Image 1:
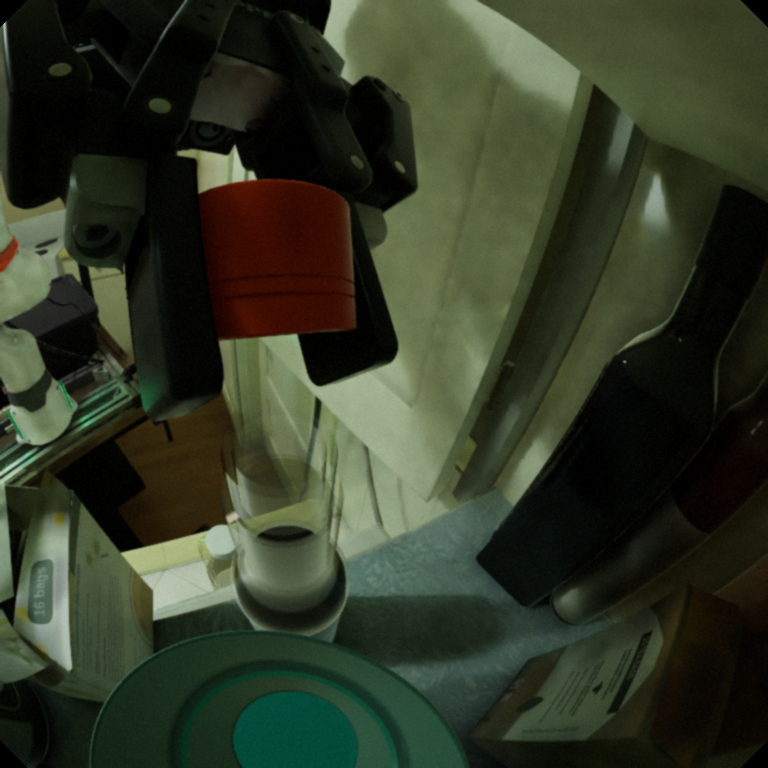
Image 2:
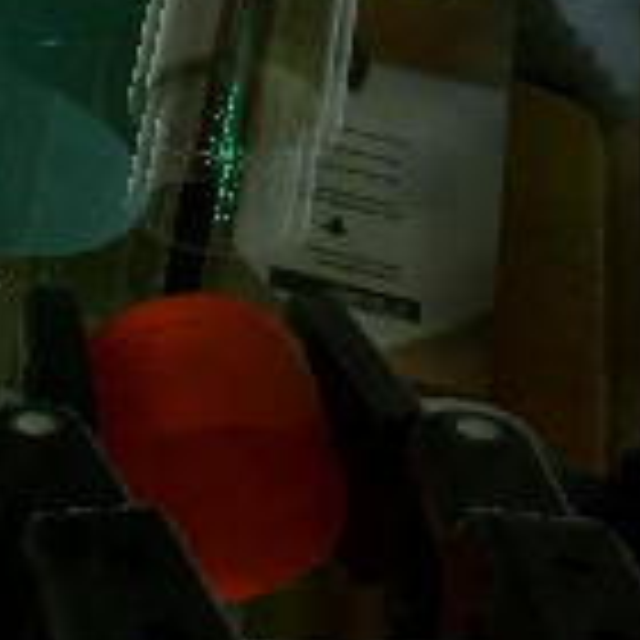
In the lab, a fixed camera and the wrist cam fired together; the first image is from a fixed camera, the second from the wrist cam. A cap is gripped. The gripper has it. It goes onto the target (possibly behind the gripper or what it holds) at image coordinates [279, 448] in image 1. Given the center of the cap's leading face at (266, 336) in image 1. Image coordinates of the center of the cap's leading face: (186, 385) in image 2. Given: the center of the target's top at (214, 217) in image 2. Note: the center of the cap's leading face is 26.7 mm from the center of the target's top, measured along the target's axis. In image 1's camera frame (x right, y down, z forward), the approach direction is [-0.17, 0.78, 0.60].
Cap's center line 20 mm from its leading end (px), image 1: (263, 225)
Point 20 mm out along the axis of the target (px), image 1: (276, 374)
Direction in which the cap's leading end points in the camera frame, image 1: [0.05, 0.99, 0.15]
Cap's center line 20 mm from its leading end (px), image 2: (211, 504)
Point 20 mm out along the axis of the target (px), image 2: (193, 346)
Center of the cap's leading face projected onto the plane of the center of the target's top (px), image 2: (216, 208)
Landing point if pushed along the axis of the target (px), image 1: (270, 440)

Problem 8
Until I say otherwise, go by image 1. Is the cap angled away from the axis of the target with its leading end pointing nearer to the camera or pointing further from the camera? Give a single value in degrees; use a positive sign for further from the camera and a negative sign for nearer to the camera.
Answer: -31.6

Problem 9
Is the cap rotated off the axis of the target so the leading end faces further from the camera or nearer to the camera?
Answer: Nearer

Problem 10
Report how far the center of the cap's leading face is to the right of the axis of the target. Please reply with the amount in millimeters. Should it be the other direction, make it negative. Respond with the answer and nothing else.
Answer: -1.8

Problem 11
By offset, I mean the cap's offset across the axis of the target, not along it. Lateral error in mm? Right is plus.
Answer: -1.8 mm

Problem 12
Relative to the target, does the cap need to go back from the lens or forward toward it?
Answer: Forward toward the lens, 2.3 mm.

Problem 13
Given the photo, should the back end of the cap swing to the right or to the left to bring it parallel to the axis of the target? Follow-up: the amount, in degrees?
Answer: Right, 4.0°

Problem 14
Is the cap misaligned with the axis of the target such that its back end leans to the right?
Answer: No
